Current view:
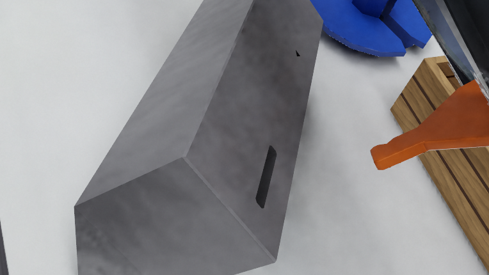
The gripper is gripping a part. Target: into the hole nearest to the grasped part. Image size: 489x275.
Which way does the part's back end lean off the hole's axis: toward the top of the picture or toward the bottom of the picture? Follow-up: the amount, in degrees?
up, 3°
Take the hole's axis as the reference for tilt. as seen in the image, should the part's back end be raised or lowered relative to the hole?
it should be lowered.
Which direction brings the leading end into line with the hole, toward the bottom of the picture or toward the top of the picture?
up
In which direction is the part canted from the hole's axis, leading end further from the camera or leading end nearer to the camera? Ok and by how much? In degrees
nearer, 15°
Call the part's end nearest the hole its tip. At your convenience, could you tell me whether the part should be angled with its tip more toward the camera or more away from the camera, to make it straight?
Away
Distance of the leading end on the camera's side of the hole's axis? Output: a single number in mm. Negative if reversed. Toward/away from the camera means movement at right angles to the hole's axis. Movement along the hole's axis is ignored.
-0.2
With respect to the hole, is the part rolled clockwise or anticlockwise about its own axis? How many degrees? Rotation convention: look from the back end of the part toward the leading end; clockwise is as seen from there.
clockwise, 7°
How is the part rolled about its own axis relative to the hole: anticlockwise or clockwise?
clockwise
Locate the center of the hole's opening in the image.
[266, 175]
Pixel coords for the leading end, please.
[373, 160]
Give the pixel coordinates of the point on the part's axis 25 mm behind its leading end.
[473, 116]
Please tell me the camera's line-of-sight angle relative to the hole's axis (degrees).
61°
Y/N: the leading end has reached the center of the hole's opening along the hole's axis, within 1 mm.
no
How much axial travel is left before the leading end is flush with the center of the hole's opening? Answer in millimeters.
29.1 mm
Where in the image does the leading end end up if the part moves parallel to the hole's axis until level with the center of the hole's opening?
[275, 196]
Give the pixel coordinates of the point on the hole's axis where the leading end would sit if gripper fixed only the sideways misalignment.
[363, 136]
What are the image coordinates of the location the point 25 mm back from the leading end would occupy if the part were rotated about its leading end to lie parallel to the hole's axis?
[476, 122]
